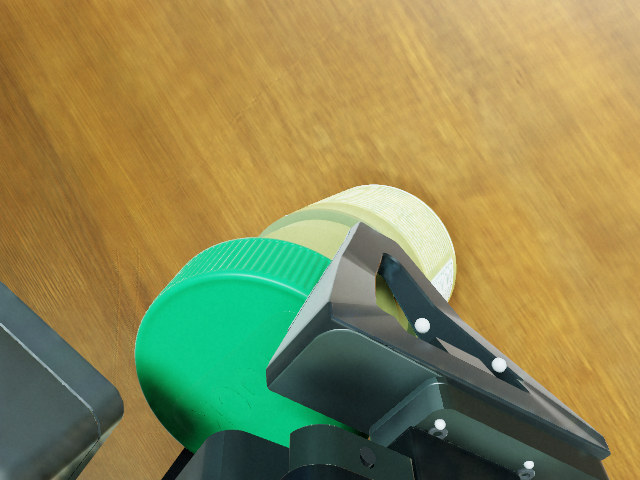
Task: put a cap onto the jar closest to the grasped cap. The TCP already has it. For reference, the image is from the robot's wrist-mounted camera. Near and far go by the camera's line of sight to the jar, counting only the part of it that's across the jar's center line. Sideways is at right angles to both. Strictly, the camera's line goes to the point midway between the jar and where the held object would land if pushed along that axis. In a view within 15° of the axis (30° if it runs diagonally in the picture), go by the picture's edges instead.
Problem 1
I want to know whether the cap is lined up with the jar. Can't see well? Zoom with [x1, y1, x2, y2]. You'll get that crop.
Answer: [100, 100, 480, 480]
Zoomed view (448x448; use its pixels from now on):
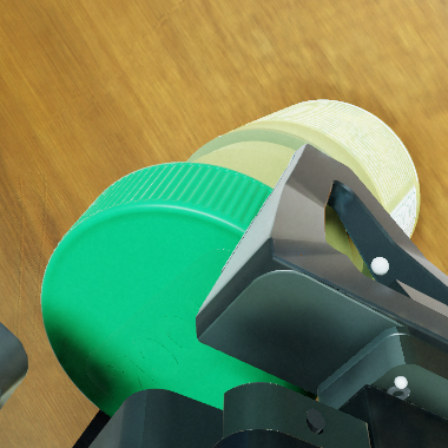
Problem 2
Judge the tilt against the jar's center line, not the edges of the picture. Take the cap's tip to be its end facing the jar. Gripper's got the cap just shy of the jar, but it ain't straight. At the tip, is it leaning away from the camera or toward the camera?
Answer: Away
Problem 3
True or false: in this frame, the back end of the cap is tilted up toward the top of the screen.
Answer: False
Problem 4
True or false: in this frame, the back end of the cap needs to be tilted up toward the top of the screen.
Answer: True
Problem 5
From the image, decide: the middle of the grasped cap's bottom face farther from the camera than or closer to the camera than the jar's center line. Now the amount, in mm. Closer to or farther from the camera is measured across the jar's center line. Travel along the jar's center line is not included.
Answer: 0 mm
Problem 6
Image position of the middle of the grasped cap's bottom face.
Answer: (204, 287)
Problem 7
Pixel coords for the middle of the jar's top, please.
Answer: (248, 254)
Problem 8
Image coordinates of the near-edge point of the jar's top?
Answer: (326, 192)
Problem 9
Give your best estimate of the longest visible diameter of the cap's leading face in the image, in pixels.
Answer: 276 px
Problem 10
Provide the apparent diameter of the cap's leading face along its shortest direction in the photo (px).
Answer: 222 px
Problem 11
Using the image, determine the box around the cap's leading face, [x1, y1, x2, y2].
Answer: [76, 160, 342, 395]
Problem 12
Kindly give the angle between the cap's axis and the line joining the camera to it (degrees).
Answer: 38°
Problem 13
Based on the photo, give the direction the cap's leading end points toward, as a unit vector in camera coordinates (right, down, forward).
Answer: [0.22, -0.40, 0.89]
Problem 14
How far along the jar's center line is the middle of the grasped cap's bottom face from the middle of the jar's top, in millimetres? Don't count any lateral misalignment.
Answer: 24 mm
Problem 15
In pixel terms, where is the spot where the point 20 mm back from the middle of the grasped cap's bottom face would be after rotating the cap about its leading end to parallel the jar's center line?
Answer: (159, 323)
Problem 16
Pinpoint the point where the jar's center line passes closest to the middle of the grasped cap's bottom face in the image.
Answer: (205, 288)
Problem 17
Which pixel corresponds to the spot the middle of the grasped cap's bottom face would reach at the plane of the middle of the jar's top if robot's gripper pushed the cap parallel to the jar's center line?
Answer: (246, 254)
